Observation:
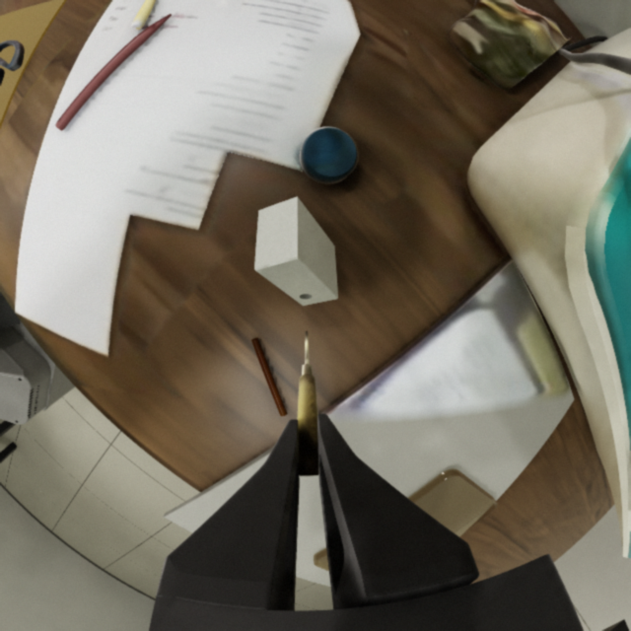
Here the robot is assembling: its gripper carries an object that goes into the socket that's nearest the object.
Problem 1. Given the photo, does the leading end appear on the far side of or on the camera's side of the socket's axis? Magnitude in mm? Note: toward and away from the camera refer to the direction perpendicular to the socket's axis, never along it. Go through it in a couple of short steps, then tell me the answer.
Leading end at (306,330), socket at (305,296)
Gap along the axis ≈ 13.2 mm
Pushed straight in, it lands at (305,302)
Its miss has a component of 6.1 px away from the camera
Scale that way ≈ 0.89 px/mm
Offset = 6.1 / 0.89 = 6.9 mm
Answer: far side, 6.9 mm
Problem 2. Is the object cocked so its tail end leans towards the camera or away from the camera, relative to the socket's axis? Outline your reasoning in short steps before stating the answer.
If it were straight, the object would be seen about 73° from end-on
It's seen about 61° from end-on
Its tail end leans 73 - 61 = 12° towards the camera, so its leading end points away from the camera
Answer: towards
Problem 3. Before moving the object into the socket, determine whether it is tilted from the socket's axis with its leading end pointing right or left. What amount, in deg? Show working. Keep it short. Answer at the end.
Leading end at (306,330)
50 mm back along its center line: (308,446)
If it were straight, that would be at (309,446)
The difference has a component of 1.0 px left
At about 2.55 px/mm, that's 1.0 / 2.55 = 0.4 mm
Its tail end leans asin(0.4 / 50) = 0° that way
Answer: 0°
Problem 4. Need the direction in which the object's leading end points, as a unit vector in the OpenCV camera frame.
[-0.03, -0.85, 0.52]
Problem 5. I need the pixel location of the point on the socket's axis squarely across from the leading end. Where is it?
(306,325)
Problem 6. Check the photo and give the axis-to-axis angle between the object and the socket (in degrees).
11°
